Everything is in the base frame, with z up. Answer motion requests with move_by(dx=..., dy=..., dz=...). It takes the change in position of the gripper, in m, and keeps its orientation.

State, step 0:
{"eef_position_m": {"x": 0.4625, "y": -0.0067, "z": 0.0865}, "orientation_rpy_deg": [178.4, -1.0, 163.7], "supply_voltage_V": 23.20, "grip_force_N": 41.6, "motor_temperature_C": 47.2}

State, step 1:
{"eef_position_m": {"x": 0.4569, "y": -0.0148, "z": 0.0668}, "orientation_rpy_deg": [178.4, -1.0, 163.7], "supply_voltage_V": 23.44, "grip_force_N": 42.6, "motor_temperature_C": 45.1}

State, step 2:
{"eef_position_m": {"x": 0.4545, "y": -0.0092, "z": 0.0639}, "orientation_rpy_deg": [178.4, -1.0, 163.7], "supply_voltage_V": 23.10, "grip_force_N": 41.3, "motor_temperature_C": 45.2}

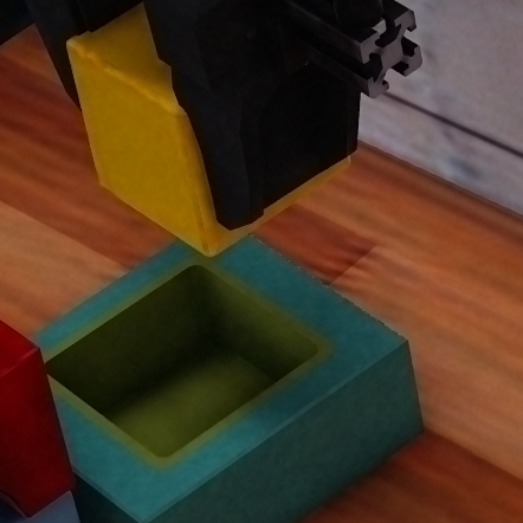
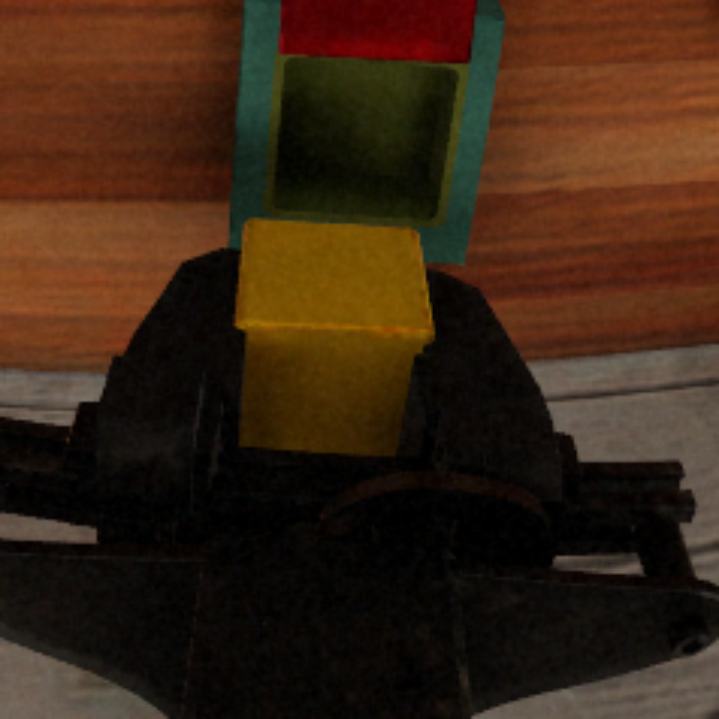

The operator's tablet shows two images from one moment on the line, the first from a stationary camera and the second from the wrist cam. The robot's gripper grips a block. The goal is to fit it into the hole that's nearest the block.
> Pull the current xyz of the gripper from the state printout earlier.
{"x": 0.4545, "y": -0.0092, "z": 0.0639}
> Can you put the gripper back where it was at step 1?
move_by(dx=0.0024, dy=-0.0056, dz=0.0029)
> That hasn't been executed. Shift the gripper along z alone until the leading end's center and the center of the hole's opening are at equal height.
move_by(dx=0.0000, dy=0.0000, dz=-0.0348)
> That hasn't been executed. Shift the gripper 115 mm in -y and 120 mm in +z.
move_by(dx=0.0000, dy=-0.1150, dz=0.1200)
